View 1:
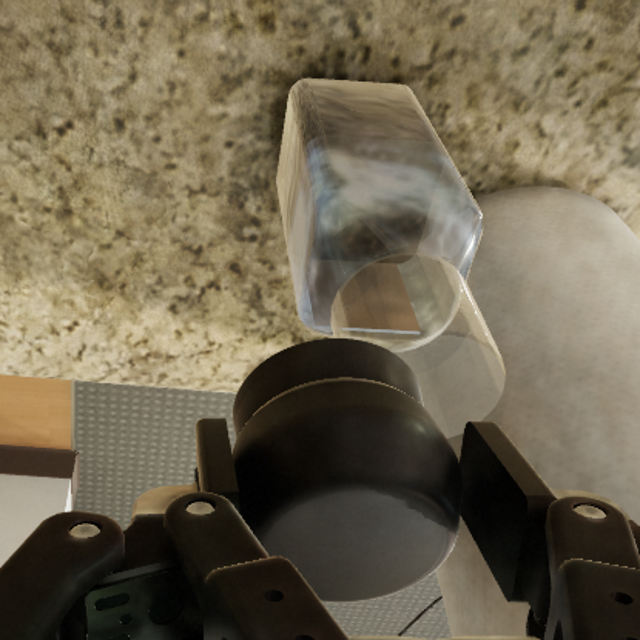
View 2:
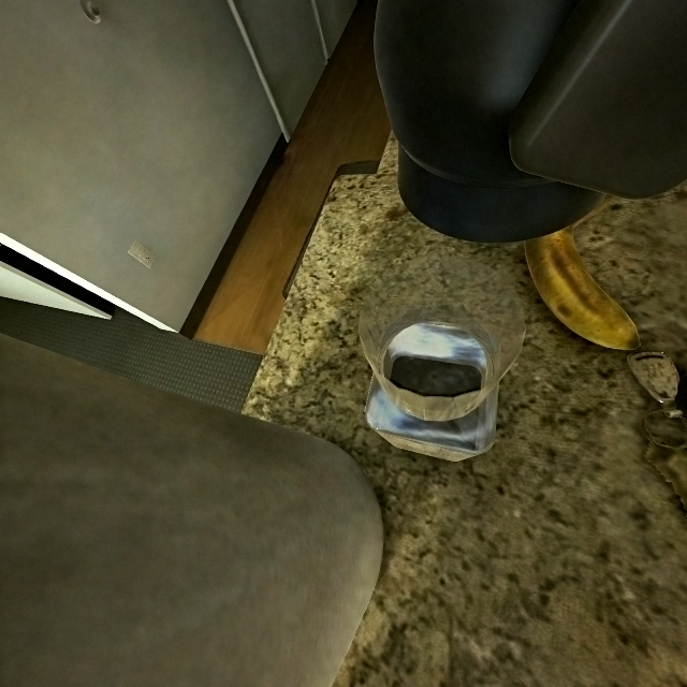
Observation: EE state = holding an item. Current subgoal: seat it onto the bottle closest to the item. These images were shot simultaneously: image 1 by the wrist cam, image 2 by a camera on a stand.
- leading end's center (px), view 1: (326, 411)
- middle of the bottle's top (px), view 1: (426, 394)
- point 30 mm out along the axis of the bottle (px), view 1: (454, 475)
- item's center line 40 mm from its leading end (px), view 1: (350, 539)
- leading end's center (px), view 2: (496, 166)
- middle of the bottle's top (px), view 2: (435, 317)
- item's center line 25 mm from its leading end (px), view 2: (532, 28)
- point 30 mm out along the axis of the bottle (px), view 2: (440, 240)
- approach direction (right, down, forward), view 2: [0.25, 0.39, 0.89]
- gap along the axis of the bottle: 18.7 mm
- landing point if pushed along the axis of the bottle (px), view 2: (483, 223)
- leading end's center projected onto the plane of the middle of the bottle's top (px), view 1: (317, 363)
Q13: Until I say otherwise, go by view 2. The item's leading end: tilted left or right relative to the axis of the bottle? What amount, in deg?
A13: left, 1.5°
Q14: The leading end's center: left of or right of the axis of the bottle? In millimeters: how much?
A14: right, 8.4 mm
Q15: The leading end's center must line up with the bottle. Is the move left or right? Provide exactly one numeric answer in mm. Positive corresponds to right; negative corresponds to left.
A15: -8.4
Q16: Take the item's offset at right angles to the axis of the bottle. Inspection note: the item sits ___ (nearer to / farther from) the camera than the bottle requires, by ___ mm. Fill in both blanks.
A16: Farther from, 33.3 mm
